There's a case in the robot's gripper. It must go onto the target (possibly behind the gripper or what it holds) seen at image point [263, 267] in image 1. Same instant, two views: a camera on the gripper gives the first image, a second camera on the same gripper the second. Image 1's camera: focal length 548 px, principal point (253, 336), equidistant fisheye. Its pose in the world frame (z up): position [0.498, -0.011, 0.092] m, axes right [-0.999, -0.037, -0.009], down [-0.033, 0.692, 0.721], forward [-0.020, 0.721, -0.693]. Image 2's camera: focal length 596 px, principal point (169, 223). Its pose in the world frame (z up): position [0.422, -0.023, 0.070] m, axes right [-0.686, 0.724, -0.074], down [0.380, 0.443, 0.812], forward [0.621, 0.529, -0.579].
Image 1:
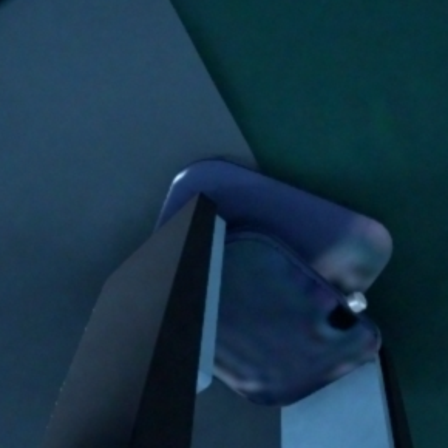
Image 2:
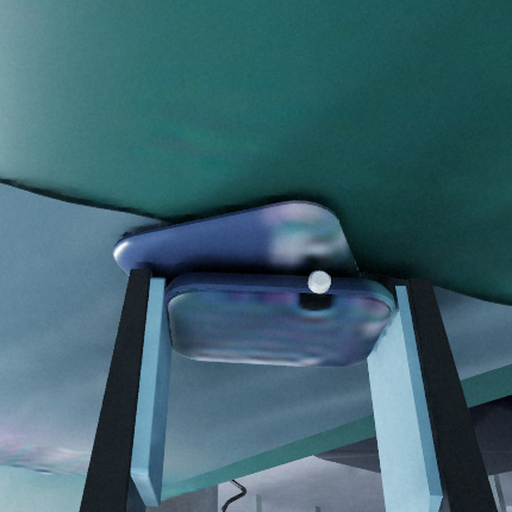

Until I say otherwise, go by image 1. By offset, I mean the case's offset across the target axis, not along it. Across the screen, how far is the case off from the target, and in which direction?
1 mm to the right

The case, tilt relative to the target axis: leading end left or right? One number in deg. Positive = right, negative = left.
+1

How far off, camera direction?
10 mm too far from the camera.
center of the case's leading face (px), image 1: (267, 315)
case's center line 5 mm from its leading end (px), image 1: (267, 332)
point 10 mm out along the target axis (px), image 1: (263, 300)
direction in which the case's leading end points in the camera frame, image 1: [0.02, -0.72, 0.69]
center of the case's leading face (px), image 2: (272, 307)
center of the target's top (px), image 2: (238, 275)
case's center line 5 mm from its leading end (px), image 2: (273, 329)
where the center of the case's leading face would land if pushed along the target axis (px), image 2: (272, 291)
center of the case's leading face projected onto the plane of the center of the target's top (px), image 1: (267, 302)
